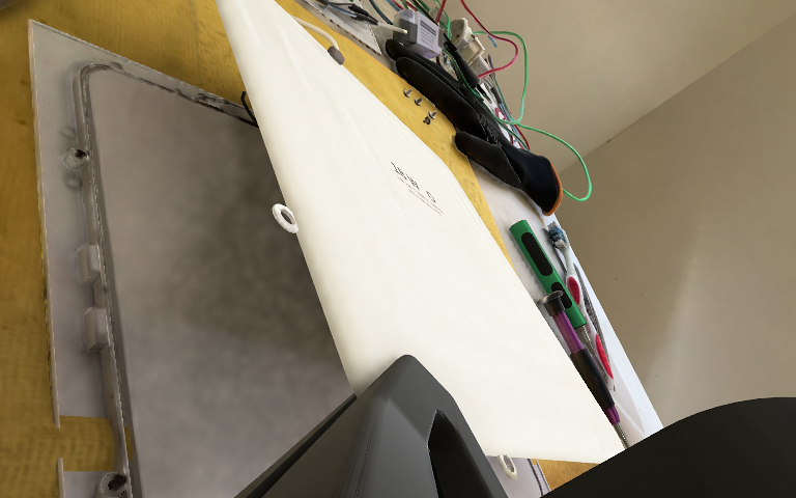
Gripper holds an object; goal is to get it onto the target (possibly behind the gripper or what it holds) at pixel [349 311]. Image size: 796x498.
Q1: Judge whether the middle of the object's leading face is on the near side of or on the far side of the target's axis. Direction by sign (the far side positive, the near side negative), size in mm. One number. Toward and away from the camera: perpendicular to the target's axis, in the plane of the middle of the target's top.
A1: 15.2

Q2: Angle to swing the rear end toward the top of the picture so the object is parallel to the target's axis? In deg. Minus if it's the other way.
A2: -1

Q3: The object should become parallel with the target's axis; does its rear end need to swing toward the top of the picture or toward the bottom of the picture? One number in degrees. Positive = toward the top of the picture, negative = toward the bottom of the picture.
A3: -1

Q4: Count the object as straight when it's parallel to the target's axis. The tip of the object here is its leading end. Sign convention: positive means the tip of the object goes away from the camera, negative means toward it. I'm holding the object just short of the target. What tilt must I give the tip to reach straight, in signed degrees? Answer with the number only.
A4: 12

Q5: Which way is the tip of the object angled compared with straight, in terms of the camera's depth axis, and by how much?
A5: Toward the camera, 12°

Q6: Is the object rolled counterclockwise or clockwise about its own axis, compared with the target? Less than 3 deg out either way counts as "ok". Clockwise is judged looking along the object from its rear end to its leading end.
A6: Clockwise

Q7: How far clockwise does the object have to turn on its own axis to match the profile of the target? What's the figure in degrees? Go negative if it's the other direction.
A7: -7

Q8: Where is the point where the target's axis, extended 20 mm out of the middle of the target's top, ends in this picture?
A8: (382, 287)

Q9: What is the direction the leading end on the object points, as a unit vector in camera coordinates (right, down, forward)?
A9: [-0.76, 0.59, 0.28]

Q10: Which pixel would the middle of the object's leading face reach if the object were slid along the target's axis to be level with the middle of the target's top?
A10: (351, 279)

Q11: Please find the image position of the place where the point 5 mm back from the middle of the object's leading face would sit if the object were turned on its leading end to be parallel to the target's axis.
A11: (438, 215)
